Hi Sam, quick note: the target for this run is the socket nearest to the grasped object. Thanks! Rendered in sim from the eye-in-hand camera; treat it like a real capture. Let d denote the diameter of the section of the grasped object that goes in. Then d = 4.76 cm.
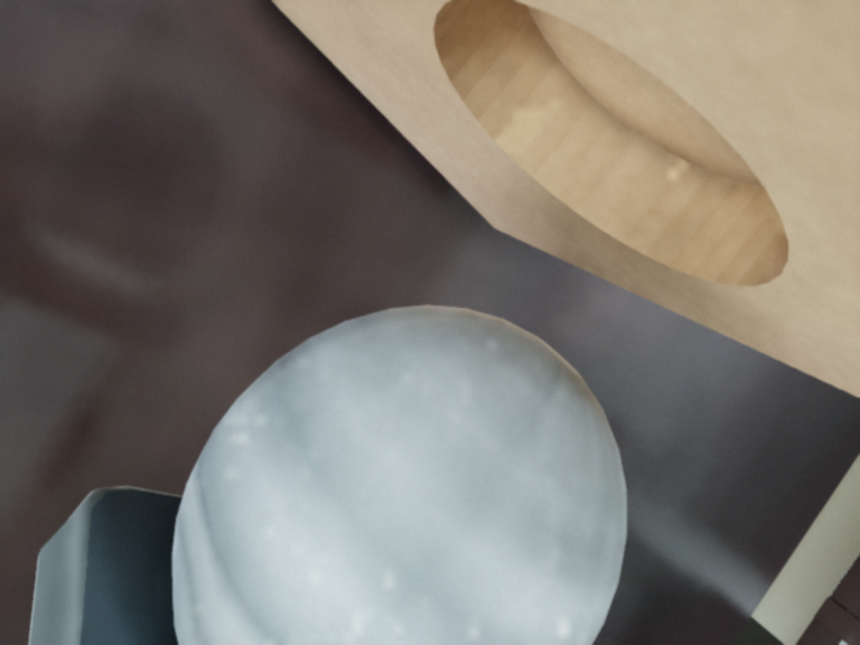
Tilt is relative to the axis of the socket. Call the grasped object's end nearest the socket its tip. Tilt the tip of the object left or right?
Left
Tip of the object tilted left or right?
Right
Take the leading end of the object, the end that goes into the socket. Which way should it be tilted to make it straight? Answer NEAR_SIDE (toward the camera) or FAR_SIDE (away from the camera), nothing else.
FAR_SIDE
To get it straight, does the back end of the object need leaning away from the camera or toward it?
Toward the camera
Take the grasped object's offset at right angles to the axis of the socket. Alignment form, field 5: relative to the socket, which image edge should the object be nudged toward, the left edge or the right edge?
Left edge
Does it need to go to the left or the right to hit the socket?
left
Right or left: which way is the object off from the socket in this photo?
It's off to the right.
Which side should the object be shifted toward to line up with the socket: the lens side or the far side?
the lens side
